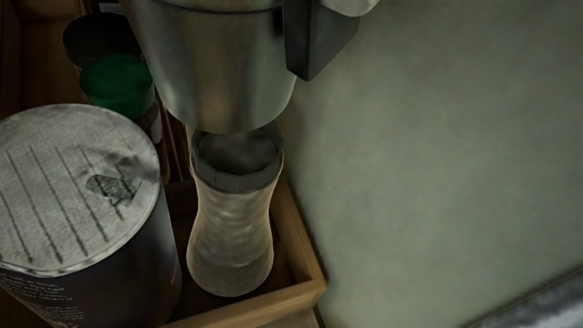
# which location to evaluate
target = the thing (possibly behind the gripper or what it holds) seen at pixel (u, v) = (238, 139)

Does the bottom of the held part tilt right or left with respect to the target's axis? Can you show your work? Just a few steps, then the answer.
Bottom at [226, 81]
30 mm back along its center line: [224, 10]
If it were straight, that would be at [228, 9]
The difference has a component of 3.5 px left
At about 3.37 px/mm, that's 3.5 / 3.37 = 1.0 mm
Its top leans asin(1.0 / 30) = 2° that way, so its bottom points right
So: right
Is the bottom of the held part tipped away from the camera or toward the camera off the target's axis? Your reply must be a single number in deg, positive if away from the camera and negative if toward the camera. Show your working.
Bottom at [226, 81]
30 mm back along its center line: [224, 10]
If it were straight, that would be at [228, 9]
The difference has a component of 1.7 px toward the camera
At about 2.03 px/mm, that's 1.7 / 2.03 = 0.8 mm
Its top leans asin(0.8 / 30) = 2° that way, so its bottom points away from the camera
So: 2
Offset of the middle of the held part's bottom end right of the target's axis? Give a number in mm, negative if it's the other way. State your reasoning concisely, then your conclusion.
Bottom at [226, 81], target at [238, 139]
Gap along the axis ≈ 49.9 mm
Pushed straight on, it lands at [224, 160]
Its miss has a component of 13.2 px left
Scale that way ≈ 2.15 px/mm
Offset = 13.2 / 2.15 = 6.1 mm
So: -6.1
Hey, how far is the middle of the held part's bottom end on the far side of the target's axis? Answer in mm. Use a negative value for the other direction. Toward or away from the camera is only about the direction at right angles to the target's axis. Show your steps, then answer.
Bottom at [226, 81], target at [238, 139]
Gap along the axis ≈ 49.9 mm
Pushed straight on, it lands at [224, 160]
Its miss has a component of 21.7 px toward the camera
Scale that way ≈ 1.71 px/mm
Offset = 21.7 / 1.71 = 12.7 mm
So: -12.7
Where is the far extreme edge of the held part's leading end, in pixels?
[229, 37]
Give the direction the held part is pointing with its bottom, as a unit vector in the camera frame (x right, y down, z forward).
[-0.11, 0.54, 0.83]
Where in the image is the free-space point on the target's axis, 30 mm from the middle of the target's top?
[241, 96]
